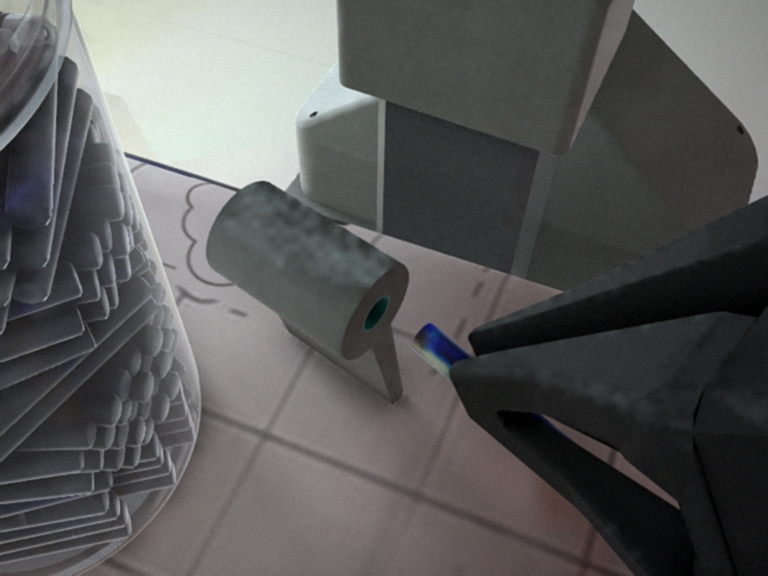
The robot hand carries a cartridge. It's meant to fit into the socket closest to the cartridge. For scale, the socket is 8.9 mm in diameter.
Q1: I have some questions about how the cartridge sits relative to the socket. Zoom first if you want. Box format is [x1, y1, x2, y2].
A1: [320, 240, 470, 390]
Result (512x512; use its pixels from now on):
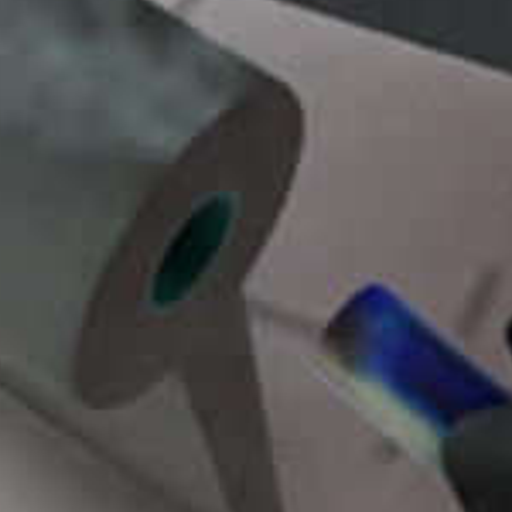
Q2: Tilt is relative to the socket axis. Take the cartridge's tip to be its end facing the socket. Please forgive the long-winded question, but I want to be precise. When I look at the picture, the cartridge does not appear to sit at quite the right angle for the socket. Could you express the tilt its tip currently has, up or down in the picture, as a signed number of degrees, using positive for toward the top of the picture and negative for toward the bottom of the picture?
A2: +7°
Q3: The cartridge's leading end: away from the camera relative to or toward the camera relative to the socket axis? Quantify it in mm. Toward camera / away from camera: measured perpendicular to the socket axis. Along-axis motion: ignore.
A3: 1 mm toward
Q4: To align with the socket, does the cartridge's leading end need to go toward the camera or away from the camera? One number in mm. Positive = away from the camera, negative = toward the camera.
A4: 1
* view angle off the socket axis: 70 deg
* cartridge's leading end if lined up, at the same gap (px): [332, 342]
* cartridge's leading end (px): [340, 320]
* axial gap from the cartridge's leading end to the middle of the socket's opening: 12 mm
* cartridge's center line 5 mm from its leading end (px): [396, 368]
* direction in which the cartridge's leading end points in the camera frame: [-0.74, -0.62, 0.27]
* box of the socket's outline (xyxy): [151, 194, 232, 306]
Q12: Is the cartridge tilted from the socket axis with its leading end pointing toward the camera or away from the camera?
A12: toward
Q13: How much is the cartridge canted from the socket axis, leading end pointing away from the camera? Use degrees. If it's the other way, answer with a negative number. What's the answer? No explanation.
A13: -5
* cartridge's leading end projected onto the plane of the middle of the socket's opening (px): [198, 229]
